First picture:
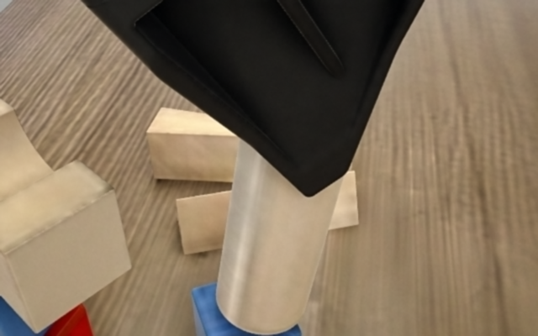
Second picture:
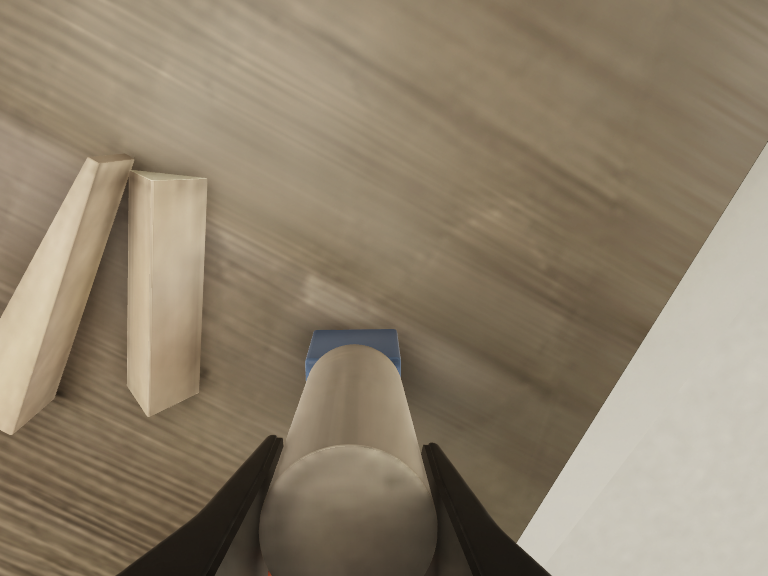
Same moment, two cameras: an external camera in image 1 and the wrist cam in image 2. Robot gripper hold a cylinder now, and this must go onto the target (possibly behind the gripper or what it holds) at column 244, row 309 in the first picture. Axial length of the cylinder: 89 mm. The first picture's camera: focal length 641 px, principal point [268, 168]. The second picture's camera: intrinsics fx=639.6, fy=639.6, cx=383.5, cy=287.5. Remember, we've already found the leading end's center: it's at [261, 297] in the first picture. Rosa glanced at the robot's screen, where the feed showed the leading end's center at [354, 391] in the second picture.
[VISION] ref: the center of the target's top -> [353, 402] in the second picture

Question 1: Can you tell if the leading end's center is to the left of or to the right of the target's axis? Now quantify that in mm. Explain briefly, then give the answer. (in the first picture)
Leading end at [261, 297], target at [244, 309]
Gap along the axis ≈ 4.1 mm
Pushed straight on, it lands at [261, 305]
Its miss has a component of 16.3 px to the right
Scale that way ≈ 3.09 px/mm
Offset = 16.3 / 3.09 = 5.3 mm
So: Right, 5.3 mm

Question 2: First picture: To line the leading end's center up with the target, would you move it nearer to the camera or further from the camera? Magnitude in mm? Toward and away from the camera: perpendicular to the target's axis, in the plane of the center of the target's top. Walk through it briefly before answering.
The first picture: leading end at [261, 297], target at [244, 309]
The second picture: leading end at [354, 391], target at [353, 402]
Let g be the gap along the axis, d the offset away from the first picture's camera, and s the offset to the right in the first picture
s ≈ 5.3 mm
In the first picture it looks 3.5 mm out along the axis: 0.6 g + 0.8 d - 0.02 s = 3.5
In the second picture it looks -0.1 mm across the axis (right is positive): -0.97 d + 0.24 s = -0.1
Solving: g = 4.1 mm, d = 1.4 mm
So: Nearer, 1.4 mm

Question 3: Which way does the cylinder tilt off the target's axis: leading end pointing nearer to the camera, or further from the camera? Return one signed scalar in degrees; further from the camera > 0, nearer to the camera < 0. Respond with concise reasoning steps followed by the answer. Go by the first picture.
Leading end at [261, 297]
30 mm back along its center line: [275, 230]
If it were straight, that would be at [260, 232]
The difference has a component of 2.5 px further from the camera
At about 2.5 px/mm, that's 2.5 / 2.5 = 1.0 mm
Its rear end leans asin(1.0 / 30) = 2° that way, so its leading end points nearer to the camera
So: -2
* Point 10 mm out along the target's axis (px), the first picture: [244, 289]
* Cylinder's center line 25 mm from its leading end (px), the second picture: [353, 416]
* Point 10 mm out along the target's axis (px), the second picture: [353, 417]
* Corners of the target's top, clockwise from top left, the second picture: [304, 359], [401, 358], [401, 444], [307, 446]
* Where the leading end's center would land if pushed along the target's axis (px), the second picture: [354, 386]
